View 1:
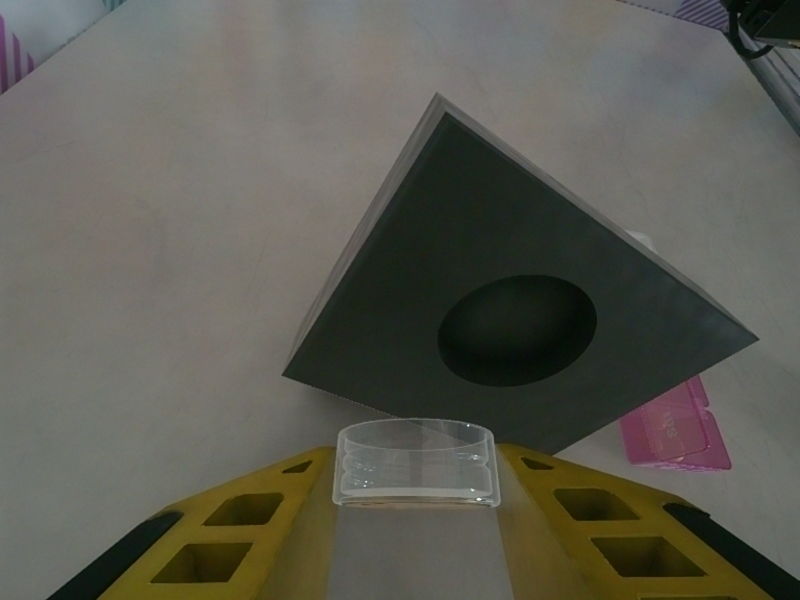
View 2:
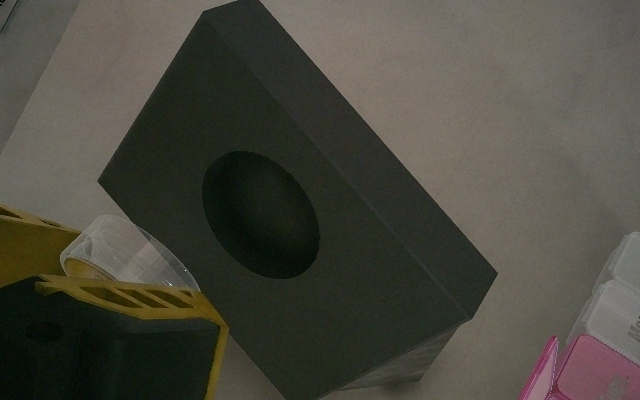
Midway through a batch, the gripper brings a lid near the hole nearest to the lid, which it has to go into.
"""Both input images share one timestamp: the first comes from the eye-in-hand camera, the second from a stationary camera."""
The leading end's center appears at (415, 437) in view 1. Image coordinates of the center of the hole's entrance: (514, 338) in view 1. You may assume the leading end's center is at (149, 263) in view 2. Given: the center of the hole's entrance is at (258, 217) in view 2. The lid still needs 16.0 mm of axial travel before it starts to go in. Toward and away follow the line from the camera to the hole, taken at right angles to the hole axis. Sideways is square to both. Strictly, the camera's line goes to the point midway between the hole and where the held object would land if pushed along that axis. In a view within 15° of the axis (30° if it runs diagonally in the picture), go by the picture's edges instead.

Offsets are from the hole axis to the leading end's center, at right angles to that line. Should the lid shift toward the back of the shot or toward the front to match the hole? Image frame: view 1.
Toward the front
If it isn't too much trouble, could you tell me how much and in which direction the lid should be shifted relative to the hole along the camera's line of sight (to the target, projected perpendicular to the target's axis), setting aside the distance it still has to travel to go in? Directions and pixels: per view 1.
13.9 mm toward the camera
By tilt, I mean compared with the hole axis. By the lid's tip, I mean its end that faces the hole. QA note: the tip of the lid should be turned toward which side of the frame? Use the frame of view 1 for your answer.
Left
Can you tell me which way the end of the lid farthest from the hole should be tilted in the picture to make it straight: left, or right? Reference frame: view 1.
Right
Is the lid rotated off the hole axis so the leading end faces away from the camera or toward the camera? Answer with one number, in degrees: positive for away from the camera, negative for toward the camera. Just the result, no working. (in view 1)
-18
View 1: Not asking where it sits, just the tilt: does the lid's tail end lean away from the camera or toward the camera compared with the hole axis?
Away
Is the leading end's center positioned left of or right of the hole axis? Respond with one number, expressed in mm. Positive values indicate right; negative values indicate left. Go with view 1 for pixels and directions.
-29.0
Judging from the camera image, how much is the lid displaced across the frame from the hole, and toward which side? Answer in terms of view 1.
29.0 mm toward the left
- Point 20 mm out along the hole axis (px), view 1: (538, 405)
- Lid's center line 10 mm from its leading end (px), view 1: (415, 481)
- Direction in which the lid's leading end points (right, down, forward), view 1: [0.01, -0.84, 0.54]
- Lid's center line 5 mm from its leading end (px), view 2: (137, 275)
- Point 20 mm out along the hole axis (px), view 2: (212, 252)
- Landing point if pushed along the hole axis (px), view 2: (185, 237)
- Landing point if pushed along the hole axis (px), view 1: (413, 386)
